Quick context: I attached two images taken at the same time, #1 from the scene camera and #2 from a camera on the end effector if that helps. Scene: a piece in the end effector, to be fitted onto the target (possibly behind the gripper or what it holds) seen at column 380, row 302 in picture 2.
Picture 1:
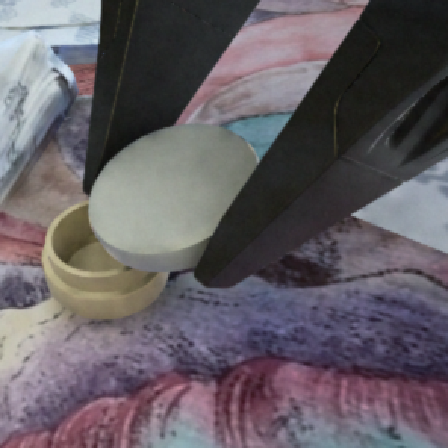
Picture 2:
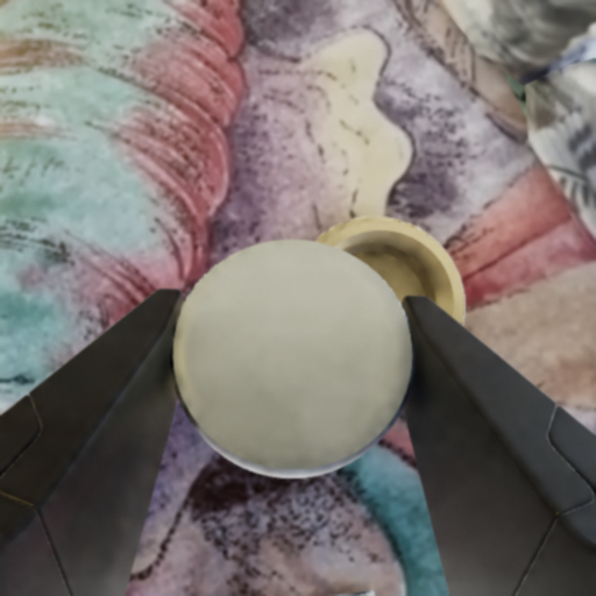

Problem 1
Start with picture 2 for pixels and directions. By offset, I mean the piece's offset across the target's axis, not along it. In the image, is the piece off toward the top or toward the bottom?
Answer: Bottom
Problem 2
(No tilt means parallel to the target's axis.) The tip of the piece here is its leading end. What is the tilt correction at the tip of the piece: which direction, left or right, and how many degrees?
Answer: Right, 2°
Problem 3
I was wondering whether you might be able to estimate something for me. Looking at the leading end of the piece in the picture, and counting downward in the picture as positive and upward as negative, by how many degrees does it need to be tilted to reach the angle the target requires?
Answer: -18°
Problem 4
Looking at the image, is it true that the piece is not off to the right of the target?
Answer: Yes
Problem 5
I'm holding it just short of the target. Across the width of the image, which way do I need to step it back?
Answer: To the right.
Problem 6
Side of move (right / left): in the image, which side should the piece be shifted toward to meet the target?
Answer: Right
